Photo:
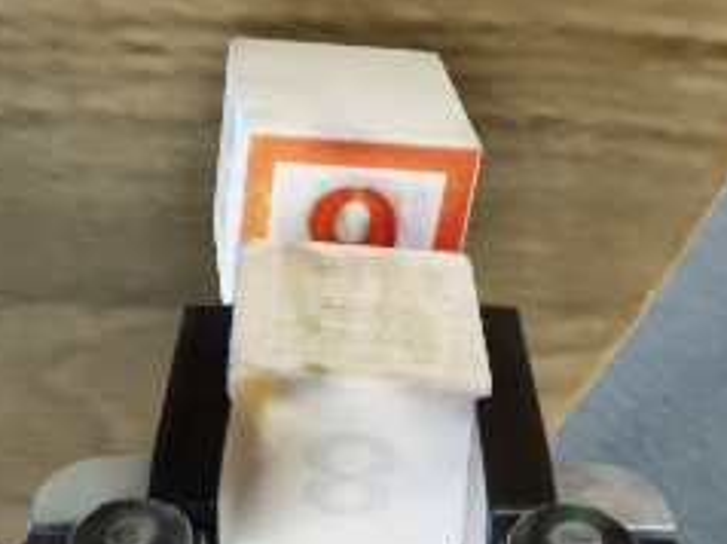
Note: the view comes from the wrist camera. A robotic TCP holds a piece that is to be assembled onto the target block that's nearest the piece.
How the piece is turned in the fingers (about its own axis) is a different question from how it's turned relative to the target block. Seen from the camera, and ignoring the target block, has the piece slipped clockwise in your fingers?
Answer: Yes
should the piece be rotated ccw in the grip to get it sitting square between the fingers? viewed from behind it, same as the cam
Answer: yes
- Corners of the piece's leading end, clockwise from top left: [241, 232], [471, 250], [439, 432], [228, 416]
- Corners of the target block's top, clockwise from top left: [244, 129], [485, 144], [445, 346], [223, 336]
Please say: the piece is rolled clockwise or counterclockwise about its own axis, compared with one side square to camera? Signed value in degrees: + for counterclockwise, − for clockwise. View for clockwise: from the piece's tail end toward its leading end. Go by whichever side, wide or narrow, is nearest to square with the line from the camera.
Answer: -6
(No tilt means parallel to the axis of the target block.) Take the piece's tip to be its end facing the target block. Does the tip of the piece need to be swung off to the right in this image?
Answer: No.
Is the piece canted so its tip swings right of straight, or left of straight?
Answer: Right
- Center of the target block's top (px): [350, 243]
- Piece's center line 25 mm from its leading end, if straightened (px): [369, 456]
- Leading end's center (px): [344, 336]
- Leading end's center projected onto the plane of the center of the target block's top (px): [341, 323]
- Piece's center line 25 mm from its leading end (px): [346, 459]
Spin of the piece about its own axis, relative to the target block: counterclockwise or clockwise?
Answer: Counterclockwise
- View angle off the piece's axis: 34 degrees
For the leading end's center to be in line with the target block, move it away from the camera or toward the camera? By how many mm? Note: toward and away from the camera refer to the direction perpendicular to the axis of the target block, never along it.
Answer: Toward, 12 mm
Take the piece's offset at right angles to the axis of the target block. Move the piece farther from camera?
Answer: No
